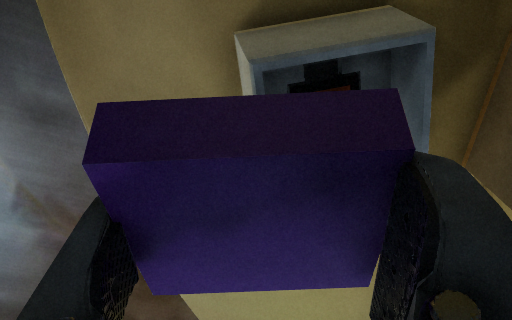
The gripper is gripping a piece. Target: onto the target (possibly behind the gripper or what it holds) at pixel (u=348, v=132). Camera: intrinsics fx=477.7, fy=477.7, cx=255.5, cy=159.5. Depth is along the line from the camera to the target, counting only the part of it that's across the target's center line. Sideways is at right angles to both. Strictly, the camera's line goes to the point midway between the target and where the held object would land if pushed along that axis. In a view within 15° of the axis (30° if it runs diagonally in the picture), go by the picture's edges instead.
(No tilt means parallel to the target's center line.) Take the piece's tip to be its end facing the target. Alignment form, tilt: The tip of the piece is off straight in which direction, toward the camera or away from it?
The tip is off straight by 17° toward the camera.
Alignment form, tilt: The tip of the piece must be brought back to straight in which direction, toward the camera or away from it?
The tip must be brought back 17° away from the camera.
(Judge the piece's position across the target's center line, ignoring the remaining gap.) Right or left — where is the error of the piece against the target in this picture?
Left
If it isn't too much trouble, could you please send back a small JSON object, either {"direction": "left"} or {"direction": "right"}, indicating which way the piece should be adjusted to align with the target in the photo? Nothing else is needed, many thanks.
{"direction": "right"}
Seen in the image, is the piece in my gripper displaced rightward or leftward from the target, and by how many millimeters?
Leftward, 31 mm
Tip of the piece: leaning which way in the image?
Right
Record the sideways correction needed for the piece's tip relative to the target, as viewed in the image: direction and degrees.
Left, 17°
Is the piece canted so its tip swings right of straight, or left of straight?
Right
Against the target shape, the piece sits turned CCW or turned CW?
CW
